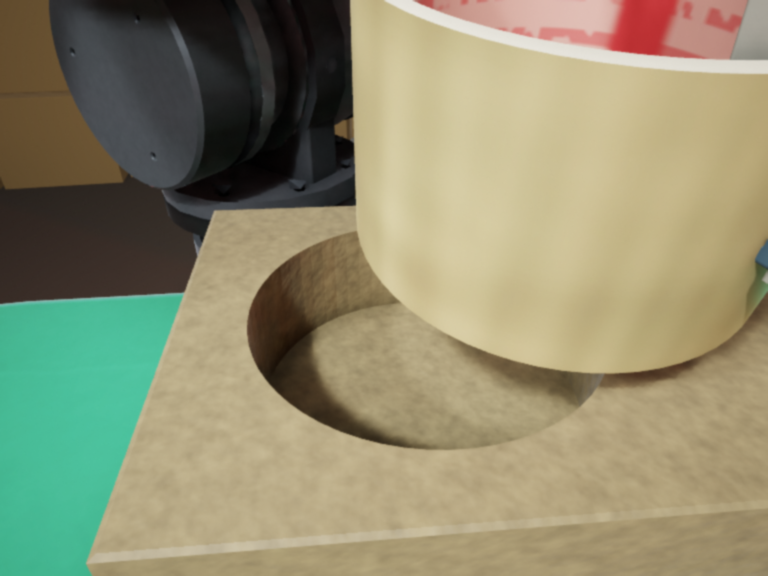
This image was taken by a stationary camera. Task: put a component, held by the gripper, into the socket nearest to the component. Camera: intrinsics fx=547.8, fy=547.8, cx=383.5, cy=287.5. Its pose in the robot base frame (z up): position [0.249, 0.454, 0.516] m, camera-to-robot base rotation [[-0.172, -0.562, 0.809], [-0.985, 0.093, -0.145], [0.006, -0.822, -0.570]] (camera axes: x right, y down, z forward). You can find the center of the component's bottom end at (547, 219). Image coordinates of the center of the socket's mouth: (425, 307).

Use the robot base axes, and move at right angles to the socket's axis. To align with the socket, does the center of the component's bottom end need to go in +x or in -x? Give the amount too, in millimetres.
+x, 5.5 mm
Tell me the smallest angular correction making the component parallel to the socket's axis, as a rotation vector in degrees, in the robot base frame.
[1, 10, 0]
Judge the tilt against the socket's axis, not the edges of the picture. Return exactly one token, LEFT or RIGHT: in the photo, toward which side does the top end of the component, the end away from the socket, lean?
RIGHT
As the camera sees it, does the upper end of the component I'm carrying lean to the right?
Yes
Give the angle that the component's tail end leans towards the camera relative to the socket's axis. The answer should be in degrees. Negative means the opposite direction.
9
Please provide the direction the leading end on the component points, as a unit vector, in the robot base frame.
[0.17, -0.02, -0.99]
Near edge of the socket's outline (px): (390, 445)
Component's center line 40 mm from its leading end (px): (602, 20)
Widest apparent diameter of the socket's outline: 363 px
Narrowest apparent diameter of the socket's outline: 223 px
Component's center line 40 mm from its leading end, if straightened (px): (589, 10)
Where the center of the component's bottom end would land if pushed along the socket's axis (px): (529, 311)
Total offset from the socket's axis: 24.6 mm
